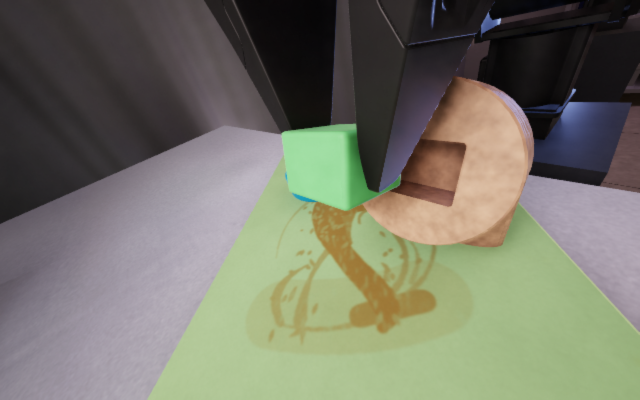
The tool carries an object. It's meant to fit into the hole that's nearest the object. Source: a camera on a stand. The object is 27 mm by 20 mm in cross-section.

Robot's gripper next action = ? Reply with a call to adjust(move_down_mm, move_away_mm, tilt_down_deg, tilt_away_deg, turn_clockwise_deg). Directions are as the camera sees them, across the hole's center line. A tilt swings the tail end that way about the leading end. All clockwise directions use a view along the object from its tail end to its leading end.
adjust(11.0, -10.1, 0, -3, 4)

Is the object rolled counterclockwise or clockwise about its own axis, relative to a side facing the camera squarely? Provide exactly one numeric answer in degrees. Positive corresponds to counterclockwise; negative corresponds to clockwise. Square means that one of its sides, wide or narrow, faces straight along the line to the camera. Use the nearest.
-16

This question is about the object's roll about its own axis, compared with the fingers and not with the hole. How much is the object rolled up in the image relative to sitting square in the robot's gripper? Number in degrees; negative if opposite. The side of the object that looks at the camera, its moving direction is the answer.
6

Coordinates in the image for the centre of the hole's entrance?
(414, 169)

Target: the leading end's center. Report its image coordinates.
(368, 152)

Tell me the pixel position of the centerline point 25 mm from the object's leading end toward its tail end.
(315, 167)

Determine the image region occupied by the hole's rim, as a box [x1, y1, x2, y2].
[377, 135, 467, 207]

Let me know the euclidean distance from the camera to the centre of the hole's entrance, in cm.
8.4 cm

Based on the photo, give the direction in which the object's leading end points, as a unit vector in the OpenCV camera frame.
[0.74, -0.29, 0.60]

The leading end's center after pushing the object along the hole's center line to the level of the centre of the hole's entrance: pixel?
(380, 149)
